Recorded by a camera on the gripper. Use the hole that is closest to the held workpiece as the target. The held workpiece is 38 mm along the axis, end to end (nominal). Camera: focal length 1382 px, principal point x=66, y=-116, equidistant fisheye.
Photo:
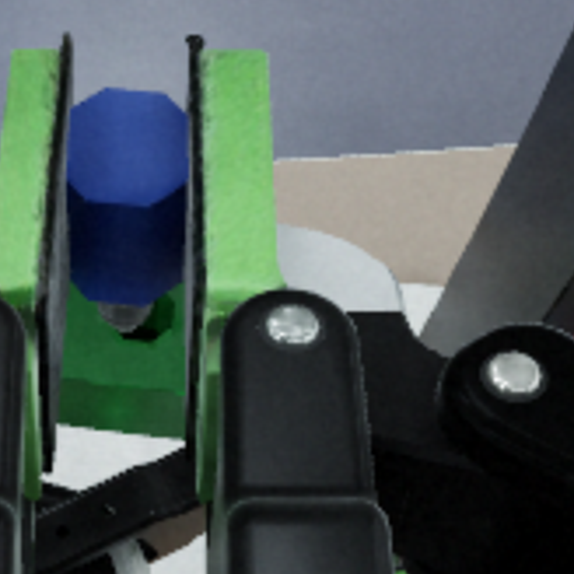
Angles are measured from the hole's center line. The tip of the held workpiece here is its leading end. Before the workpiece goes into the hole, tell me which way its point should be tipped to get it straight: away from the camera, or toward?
Away
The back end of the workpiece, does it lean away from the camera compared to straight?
Yes
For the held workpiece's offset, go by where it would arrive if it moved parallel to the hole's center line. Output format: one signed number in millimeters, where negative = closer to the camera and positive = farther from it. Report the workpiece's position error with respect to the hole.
-7
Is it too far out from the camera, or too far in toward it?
Too far in toward the camera, 7 mm.
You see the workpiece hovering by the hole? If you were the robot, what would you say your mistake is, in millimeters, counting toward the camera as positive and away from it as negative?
+7 mm
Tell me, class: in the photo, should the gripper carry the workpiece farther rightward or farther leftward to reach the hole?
It should carry it farther rightward.
